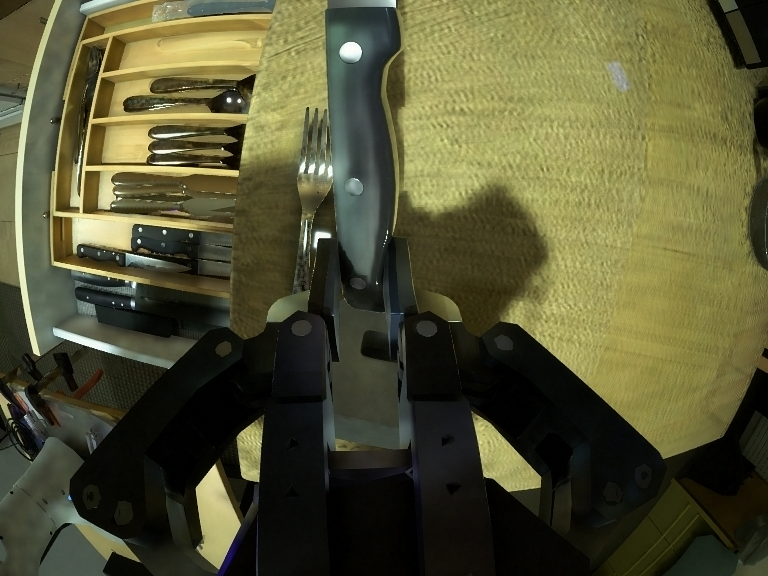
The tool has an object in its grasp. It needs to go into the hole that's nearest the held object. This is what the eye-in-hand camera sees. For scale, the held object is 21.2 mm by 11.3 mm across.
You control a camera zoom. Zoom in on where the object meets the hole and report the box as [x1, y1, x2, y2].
[170, 60, 540, 430]
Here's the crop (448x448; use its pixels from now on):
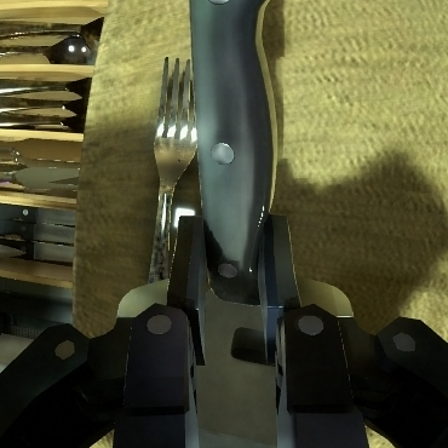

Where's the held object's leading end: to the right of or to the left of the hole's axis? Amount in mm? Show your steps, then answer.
Leading end at (243, 295), hole at (263, 347)
Gap along the axis ≈ 31.1 mm
Pushed straight in, it lands at (234, 342)
Its miss has a component of 29.1 px to the left
Scale that way ≈ 2.49 px/mm
Offset = 29.1 / 2.49 = 11.7 mm
Answer: 11.7 mm left

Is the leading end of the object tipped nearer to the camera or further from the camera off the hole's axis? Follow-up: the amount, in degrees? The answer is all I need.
4° nearer

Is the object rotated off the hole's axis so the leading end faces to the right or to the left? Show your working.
Leading end at (243, 295)
50 mm back along its center line: (240, 163)
If it were straight, that would be at (266, 174)
The difference has a component of 28.5 px to the left
At about 3.91 px/mm, that's 28.5 / 3.91 = 7.3 mm
Its rear end leans asin(7.3 / 50) = 8° that way, so its leading end points to the right
Answer: Right

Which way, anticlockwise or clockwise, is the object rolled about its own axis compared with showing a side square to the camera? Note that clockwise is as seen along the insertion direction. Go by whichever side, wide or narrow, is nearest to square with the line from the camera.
Clockwise
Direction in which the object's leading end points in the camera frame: [-0.01, 0.71, 0.70]
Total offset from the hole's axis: 11.7 mm
